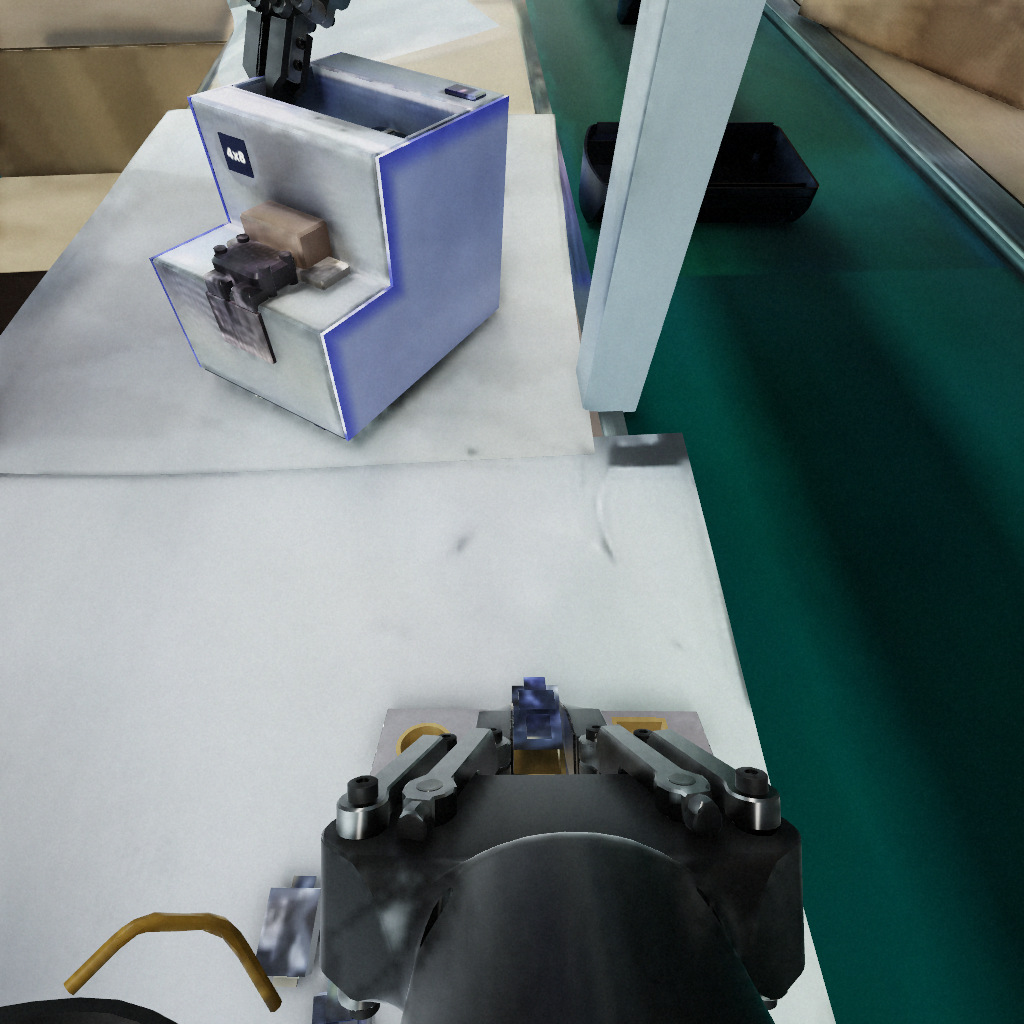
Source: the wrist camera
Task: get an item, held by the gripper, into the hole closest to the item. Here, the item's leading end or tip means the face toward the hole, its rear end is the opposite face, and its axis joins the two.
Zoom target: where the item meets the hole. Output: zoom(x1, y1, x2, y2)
zoom(480, 670, 620, 810)
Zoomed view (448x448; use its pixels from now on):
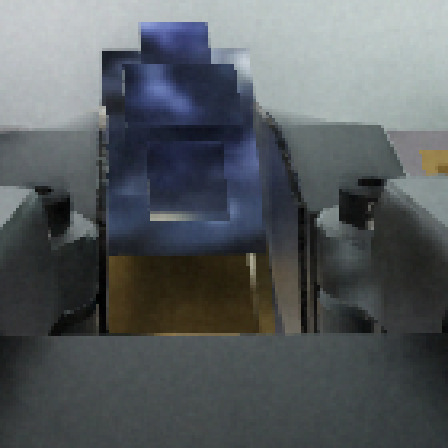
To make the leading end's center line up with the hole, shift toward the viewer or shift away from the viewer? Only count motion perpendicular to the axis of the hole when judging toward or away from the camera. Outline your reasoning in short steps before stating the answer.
Leading end at [179, 175], hole at [176, 242]
Gap along the axis ≈ 14.4 mm
Pushed straight in, it lands at [176, 257]
Its miss has a component of 14.9 px toward the viewer
Scale that way ≈ 6.35 px/mm
Offset = 14.9 / 6.35 = 2.3 mm
Answer: Away
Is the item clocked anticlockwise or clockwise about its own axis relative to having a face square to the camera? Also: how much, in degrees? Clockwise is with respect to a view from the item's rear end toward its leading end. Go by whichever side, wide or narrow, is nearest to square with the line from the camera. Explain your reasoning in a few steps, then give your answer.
Across its leading end, its midline runs from [103, 176] to [254, 175]
Square to the camera, that would run from [103, 172] to [255, 179]
So it's rolled about 5° anticlockwise
Answer: Anticlockwise, 5°
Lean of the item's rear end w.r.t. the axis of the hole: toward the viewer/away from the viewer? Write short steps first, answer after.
If it were straight, the item would be seen about 43° from end-on
It's seen about 48° from end-on
Its rear end leans 48 - 43 = 5° away from the viewer, so its leading end points toward the viewer
Answer: Away
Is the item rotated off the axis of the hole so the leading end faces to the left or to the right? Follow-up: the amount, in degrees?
0°
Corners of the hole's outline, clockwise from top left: [100, 161], [246, 163], [260, 333], [98, 331]
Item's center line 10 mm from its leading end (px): [180, 111]
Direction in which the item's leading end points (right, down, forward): [-0.01, 0.93, 0.36]
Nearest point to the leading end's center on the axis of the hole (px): [179, 161]
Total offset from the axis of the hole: 2.4 mm
